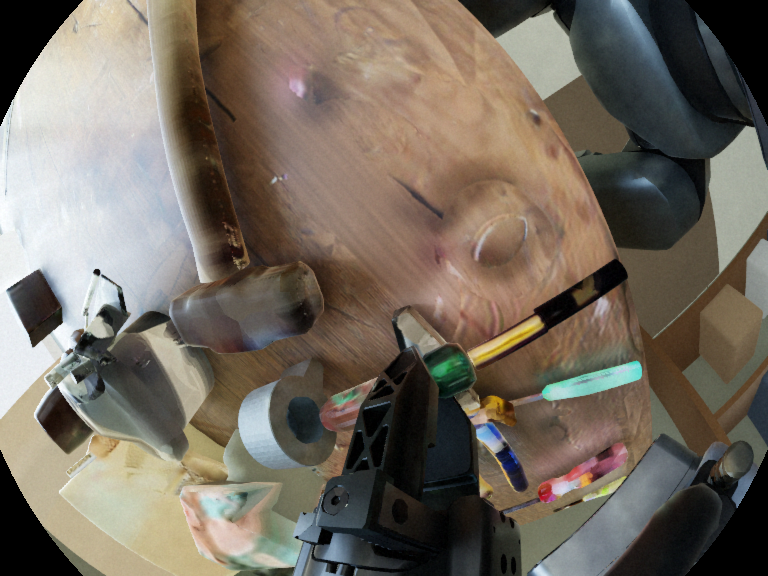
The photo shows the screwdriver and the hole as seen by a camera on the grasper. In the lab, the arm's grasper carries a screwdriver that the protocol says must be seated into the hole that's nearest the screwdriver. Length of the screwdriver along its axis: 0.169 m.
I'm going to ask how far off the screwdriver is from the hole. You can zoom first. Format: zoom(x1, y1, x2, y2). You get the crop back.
zoom(260, 380, 390, 510)
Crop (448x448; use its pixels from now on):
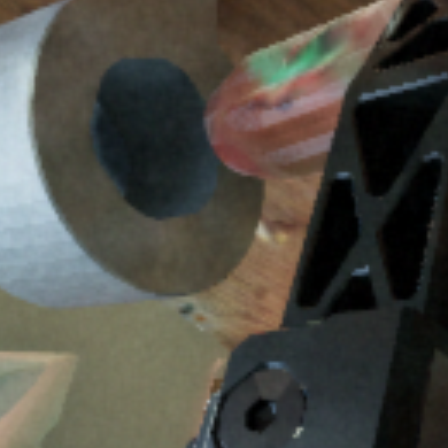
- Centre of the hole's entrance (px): (159, 136)
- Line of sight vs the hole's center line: 47°
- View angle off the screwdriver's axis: 53°
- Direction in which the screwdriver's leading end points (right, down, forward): [-0.83, 0.48, 0.27]
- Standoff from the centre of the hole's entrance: 4 mm
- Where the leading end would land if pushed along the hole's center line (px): (216, 137)
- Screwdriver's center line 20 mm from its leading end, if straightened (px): (332, 104)
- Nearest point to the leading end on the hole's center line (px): (178, 131)

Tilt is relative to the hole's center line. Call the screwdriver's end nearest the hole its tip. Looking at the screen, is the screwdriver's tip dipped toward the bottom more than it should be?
Yes

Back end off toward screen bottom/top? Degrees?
Toward screen top, 3°

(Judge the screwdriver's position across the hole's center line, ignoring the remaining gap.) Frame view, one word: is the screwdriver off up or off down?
down

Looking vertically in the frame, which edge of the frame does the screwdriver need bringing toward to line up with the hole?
The top edge

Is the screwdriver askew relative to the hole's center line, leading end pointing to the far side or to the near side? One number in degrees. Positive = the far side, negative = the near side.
-2

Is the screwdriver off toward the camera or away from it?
away

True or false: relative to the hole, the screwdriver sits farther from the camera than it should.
True
